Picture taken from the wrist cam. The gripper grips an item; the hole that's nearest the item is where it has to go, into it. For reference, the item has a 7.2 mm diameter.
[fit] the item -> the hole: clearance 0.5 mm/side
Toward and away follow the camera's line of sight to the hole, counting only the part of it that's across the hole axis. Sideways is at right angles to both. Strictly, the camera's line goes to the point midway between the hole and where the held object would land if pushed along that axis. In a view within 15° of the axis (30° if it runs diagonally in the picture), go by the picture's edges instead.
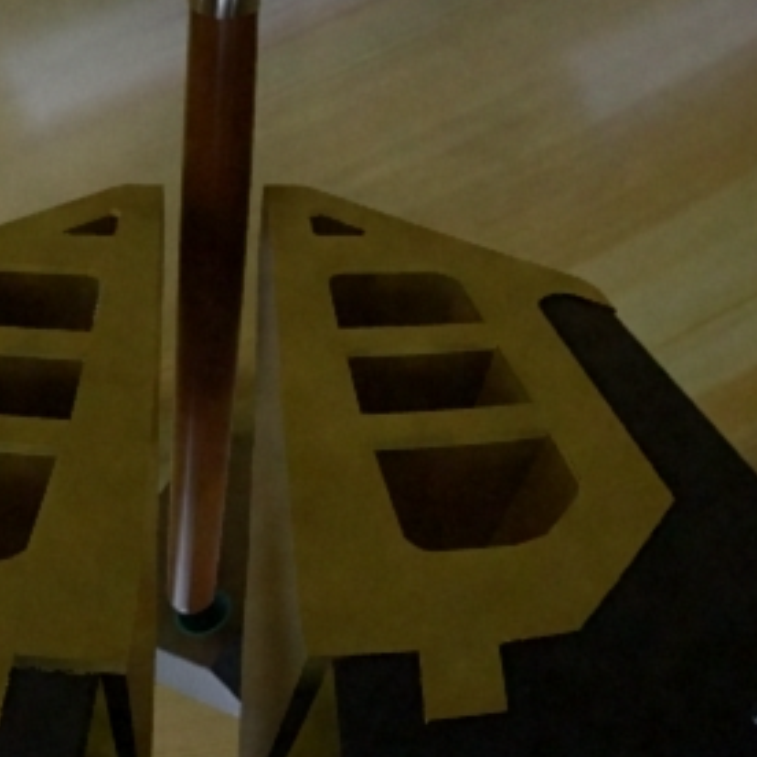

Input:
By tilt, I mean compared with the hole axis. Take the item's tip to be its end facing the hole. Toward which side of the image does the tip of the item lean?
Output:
Left
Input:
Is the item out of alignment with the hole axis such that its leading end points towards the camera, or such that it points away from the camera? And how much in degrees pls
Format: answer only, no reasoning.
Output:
Away, 19.7°
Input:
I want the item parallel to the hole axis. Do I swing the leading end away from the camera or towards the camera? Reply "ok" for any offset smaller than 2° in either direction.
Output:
Towards
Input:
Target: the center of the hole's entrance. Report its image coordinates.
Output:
[202, 611]
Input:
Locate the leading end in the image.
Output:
[190, 598]
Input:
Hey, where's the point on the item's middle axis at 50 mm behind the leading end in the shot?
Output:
[202, 420]
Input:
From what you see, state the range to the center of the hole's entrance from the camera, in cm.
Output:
16.4 cm
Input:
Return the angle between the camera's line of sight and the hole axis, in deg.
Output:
38.9°
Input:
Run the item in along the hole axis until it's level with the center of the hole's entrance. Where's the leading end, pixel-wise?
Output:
[201, 612]
